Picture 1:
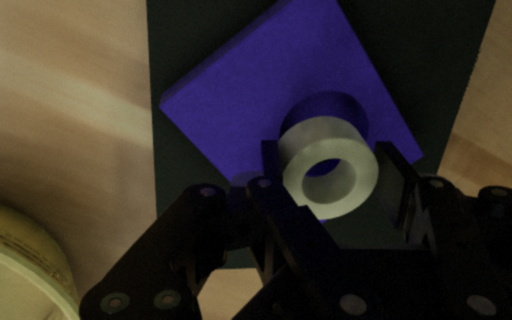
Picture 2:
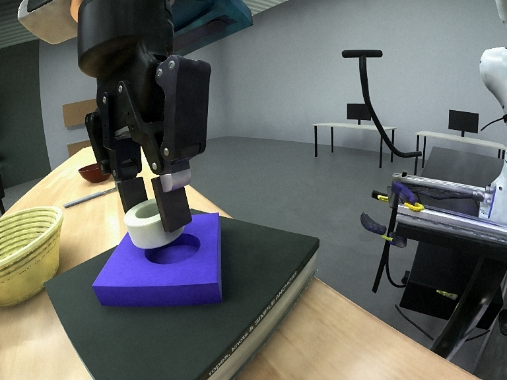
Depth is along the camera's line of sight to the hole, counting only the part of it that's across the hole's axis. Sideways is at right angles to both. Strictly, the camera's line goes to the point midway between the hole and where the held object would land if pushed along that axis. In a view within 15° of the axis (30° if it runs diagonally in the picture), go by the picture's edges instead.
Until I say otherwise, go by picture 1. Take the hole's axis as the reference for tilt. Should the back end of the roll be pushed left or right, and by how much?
Right, 4°

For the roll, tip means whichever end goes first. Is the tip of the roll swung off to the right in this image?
Yes.

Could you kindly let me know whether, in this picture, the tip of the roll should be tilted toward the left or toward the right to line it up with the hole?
The tip should be tilted toward the left.

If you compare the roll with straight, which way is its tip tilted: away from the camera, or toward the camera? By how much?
Toward the camera, 5 degrees

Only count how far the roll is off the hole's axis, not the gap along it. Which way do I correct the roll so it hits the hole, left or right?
right

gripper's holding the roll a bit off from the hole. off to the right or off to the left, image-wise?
to the left

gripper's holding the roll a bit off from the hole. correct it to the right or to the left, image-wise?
to the right
